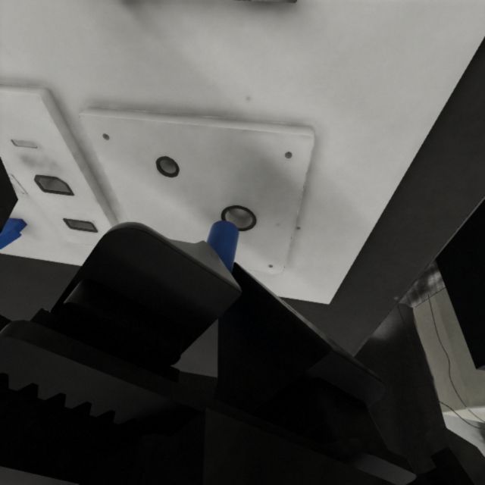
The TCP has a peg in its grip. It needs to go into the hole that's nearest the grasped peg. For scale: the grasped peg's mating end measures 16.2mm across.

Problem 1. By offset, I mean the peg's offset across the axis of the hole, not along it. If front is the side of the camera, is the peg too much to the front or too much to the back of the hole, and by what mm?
Too much to the front, 3.7 mm.
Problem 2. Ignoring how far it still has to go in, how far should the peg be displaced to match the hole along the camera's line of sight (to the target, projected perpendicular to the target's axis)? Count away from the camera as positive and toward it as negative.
+3.7 mm
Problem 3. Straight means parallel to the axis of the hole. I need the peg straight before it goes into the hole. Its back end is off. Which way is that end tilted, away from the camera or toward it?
Toward the camera.
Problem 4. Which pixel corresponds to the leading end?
(224, 231)
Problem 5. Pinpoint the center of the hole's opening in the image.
(238, 218)
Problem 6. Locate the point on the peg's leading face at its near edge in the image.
(227, 220)
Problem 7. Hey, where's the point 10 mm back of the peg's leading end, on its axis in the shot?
(221, 243)
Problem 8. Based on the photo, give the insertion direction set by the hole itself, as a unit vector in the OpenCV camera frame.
[0.17, -0.76, 0.63]
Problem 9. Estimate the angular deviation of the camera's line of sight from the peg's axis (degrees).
39.3 degrees
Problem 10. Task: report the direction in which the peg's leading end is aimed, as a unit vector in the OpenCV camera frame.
[0.11, -0.64, 0.76]
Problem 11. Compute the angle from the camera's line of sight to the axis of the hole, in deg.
46.2 degrees
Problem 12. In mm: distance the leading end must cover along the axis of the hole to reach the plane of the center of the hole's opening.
15.8 mm
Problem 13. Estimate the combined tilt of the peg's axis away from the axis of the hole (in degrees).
10.4 degrees
